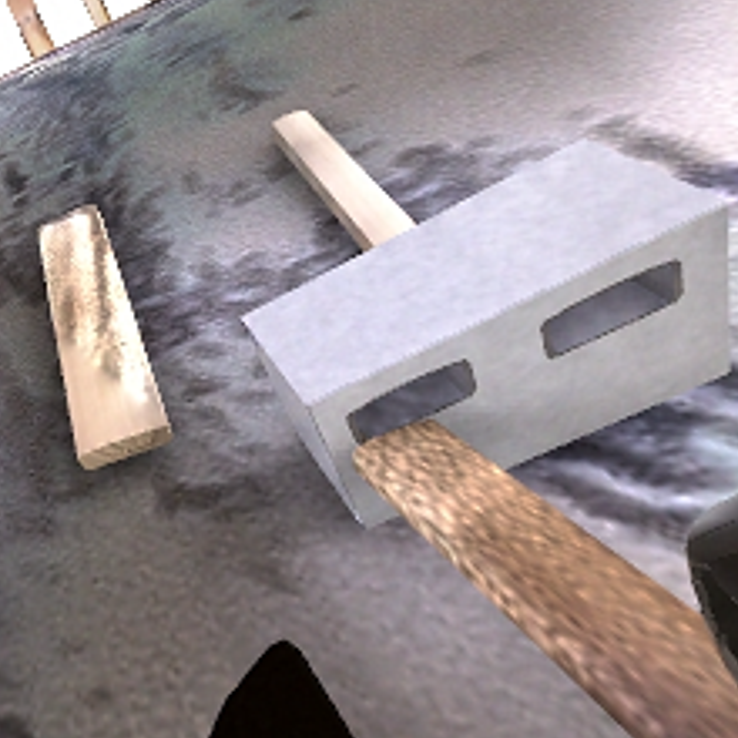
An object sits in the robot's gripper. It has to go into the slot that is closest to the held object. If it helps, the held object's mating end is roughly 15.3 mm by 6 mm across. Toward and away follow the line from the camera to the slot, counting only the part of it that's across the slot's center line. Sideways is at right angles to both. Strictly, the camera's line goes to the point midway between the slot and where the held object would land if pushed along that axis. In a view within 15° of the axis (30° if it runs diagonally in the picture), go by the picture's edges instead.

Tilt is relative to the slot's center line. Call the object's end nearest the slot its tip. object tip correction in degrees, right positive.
8.4
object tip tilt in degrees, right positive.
-8.4
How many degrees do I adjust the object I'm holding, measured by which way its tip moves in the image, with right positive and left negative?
8.4°
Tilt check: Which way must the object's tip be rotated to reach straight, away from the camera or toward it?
The tip must be rotated 2.0° toward the camera.
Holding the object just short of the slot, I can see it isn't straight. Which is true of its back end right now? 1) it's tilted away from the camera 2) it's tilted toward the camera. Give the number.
2
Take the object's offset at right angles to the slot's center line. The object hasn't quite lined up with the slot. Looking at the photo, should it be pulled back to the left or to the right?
It should be pulled back to the right.
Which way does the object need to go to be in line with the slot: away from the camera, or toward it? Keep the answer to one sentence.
It needs to go toward the camera.
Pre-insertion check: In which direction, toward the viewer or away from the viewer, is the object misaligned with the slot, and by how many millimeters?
Away from the viewer, 4 mm
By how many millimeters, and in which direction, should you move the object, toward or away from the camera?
4 mm toward the camera
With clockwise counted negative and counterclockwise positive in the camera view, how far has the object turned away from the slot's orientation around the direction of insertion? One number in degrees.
-13.6°
